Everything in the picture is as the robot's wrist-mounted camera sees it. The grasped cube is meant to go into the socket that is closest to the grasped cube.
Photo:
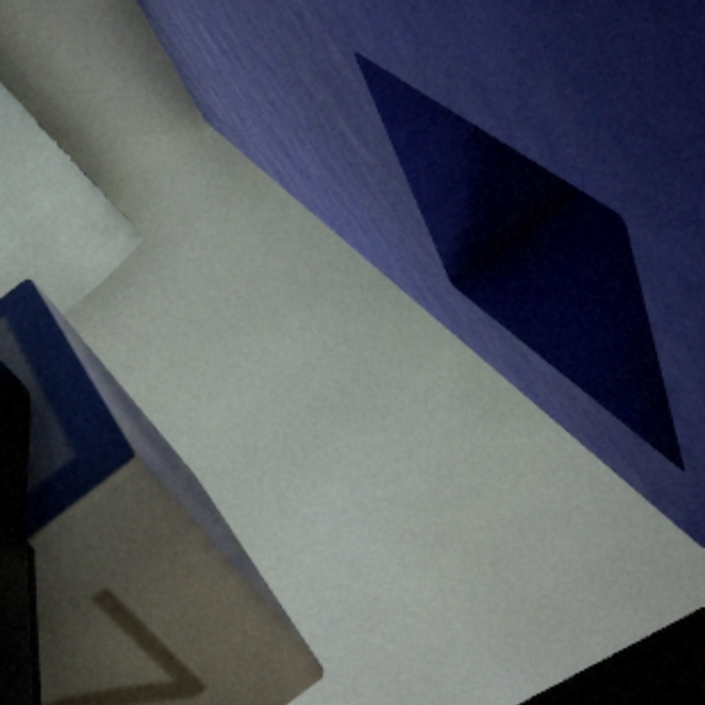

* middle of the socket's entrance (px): (516, 258)
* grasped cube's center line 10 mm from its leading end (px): (78, 537)
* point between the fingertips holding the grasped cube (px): (9, 513)
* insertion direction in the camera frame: [0.80, -0.61, -0.02]
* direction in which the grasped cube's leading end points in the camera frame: [0.79, -0.61, -0.04]
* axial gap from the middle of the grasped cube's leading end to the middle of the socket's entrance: 33 mm
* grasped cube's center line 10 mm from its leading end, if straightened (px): (78, 537)
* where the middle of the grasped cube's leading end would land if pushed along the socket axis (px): (488, 226)
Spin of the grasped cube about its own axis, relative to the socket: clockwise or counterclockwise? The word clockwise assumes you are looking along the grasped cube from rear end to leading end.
counterclockwise
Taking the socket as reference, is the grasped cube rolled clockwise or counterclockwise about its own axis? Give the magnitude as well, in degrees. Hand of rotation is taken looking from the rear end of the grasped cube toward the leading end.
9° counterclockwise
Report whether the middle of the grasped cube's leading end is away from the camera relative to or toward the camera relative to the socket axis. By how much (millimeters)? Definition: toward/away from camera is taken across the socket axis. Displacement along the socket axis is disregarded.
0 mm
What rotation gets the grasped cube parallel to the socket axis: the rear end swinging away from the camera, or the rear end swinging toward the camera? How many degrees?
1° toward
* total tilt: 1°
